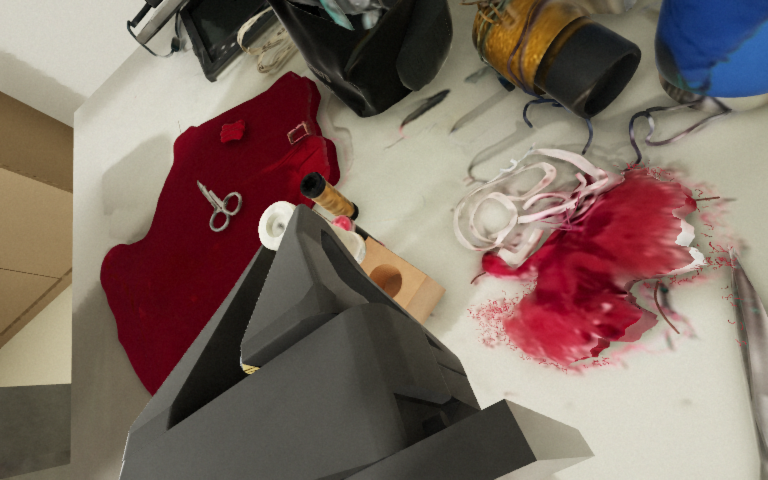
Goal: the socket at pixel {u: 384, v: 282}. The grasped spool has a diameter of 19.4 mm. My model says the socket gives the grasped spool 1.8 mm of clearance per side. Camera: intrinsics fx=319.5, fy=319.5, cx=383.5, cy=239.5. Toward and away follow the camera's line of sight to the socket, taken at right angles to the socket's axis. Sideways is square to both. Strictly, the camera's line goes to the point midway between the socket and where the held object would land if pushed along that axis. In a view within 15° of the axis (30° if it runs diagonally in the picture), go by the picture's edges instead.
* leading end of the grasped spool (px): (351, 250)
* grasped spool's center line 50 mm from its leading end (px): (288, 228)
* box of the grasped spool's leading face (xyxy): [336, 233, 367, 268]
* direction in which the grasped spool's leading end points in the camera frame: [0.42, 0.21, 0.88]
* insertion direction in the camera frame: [0.40, 0.32, 0.86]
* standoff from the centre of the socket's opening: 31.5 mm
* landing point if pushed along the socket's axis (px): (376, 265)

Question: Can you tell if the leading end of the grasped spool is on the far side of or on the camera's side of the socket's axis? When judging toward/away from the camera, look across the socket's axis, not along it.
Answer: far side

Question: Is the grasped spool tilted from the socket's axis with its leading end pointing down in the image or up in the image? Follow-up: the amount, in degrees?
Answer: up, 6°

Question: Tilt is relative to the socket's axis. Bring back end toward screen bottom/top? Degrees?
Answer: Toward screen top, 6°
